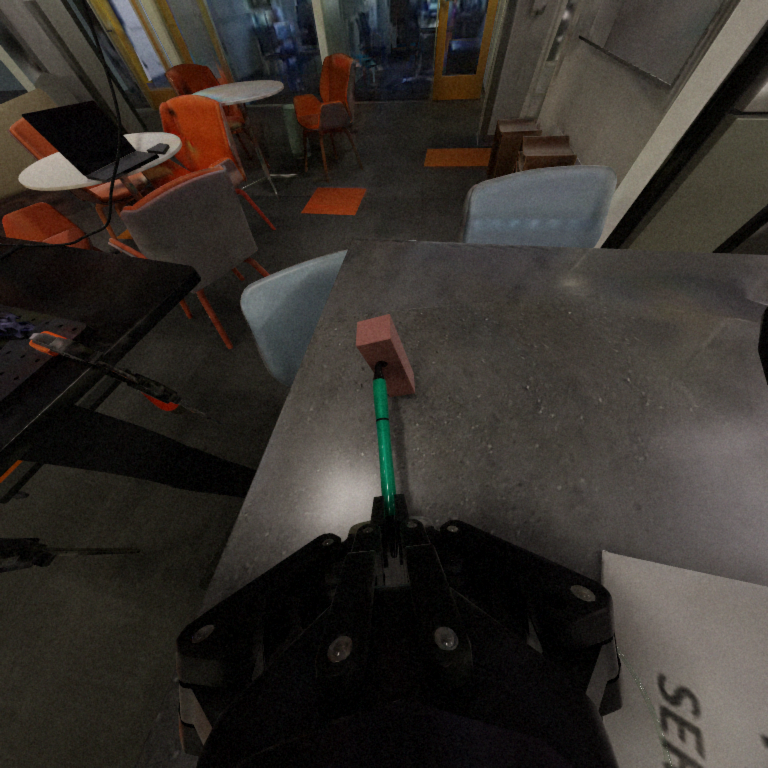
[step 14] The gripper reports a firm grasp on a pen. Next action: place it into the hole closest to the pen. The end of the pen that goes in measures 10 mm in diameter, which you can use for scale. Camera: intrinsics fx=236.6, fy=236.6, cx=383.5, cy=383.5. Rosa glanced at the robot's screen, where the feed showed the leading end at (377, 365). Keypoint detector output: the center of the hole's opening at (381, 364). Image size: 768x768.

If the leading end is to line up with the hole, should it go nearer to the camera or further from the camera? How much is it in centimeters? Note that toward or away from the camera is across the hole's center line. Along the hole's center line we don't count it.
0.08 cm nearer

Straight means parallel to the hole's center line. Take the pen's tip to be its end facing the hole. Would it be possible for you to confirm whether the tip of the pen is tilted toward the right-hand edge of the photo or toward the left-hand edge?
It is tilted toward the left-hand edge.

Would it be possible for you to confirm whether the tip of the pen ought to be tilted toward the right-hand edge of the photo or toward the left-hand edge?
It ought to be tilted toward the right-hand edge.
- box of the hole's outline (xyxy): [376, 360, 387, 367]
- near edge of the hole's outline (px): (381, 360)
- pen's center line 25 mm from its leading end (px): (379, 389)
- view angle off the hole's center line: 54.8°
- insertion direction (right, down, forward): [-0.01, -0.86, 0.51]
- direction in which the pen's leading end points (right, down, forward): [-0.08, -0.86, 0.50]
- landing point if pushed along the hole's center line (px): (377, 364)
